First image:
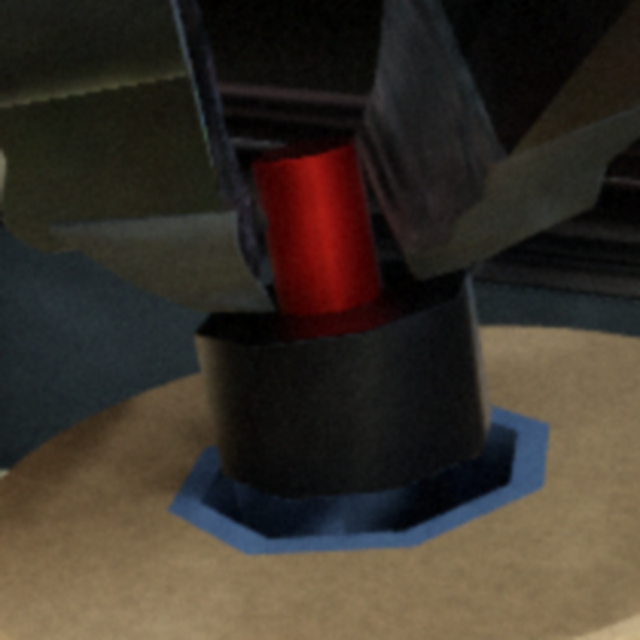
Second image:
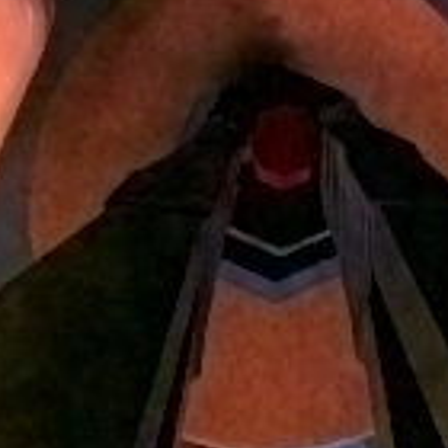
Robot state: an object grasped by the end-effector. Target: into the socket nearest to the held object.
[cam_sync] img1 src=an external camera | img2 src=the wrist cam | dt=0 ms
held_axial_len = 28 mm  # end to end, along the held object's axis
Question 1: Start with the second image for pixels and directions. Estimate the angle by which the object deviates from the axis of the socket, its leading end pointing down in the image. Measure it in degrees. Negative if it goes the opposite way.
3
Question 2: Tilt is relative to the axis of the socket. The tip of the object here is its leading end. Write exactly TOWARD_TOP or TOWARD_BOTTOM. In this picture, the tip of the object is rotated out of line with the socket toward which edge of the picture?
TOWARD_BOTTOM
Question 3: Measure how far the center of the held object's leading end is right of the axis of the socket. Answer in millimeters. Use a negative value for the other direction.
0.5
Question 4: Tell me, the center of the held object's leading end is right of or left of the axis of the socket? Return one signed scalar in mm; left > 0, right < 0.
-0.5
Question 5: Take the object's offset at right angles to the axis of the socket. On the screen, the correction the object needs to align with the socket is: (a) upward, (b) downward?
(b) downward
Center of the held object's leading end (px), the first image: (358, 446)
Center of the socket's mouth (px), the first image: (359, 466)
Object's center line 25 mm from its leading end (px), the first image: (310, 185)
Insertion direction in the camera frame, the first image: [0.19, 0.94, 0.28]
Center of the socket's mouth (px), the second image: (276, 179)
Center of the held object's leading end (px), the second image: (280, 168)
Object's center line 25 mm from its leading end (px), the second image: (285, 143)
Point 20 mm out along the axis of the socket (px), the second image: (281, 168)
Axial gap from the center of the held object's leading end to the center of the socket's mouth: 1.3 mm
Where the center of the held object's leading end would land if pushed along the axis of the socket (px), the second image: (279, 168)
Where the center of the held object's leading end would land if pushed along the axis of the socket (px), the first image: (361, 459)
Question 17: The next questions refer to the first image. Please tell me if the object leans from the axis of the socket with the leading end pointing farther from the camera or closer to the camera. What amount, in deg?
Closer, 2°
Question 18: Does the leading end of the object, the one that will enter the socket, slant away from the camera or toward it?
toward
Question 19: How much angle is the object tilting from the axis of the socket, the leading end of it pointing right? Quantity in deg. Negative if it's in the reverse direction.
1
